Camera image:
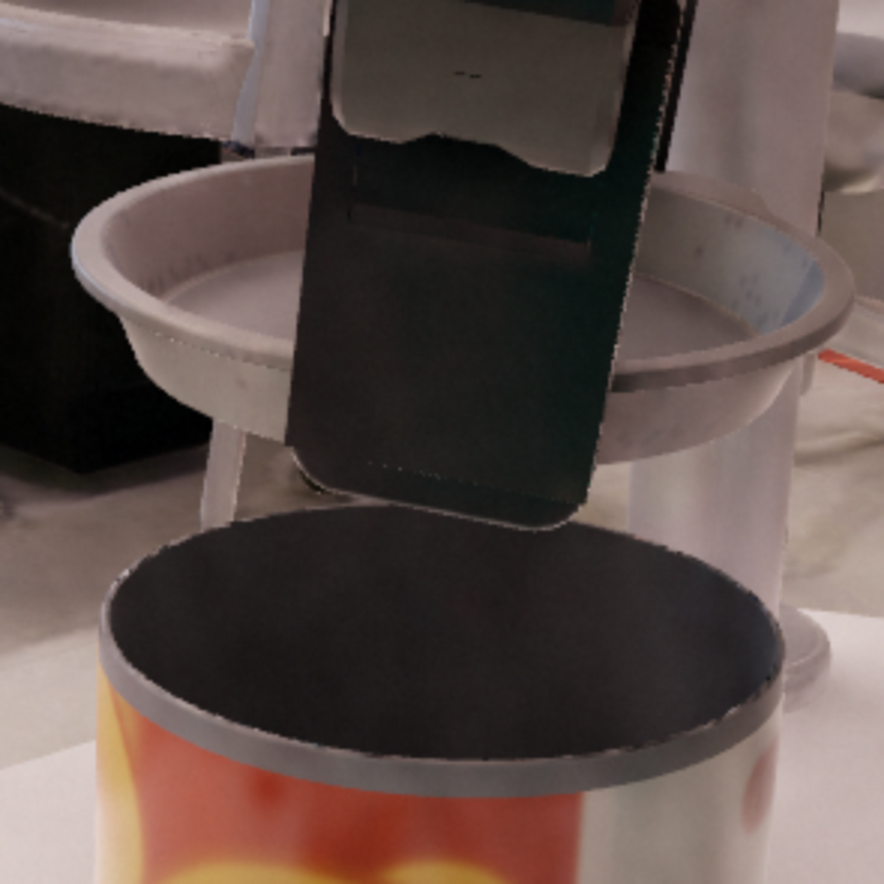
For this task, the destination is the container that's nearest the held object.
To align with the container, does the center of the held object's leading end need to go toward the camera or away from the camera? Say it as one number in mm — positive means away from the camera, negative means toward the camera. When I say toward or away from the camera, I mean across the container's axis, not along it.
0.6
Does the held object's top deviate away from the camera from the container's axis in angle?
No
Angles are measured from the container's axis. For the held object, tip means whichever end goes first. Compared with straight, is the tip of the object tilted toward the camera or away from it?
The tip is tilted 5° away from the camera.
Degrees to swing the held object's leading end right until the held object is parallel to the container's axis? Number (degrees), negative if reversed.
0
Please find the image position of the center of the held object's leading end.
(457, 346)
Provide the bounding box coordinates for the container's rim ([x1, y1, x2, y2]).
[110, 505, 772, 759]
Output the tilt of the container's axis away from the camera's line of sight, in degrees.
68°
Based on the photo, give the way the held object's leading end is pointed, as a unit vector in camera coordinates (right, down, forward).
[-0.05, 0.91, 0.41]
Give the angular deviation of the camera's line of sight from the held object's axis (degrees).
71°
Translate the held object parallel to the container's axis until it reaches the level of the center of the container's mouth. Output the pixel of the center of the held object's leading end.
(443, 614)
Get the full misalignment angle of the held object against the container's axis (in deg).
5°
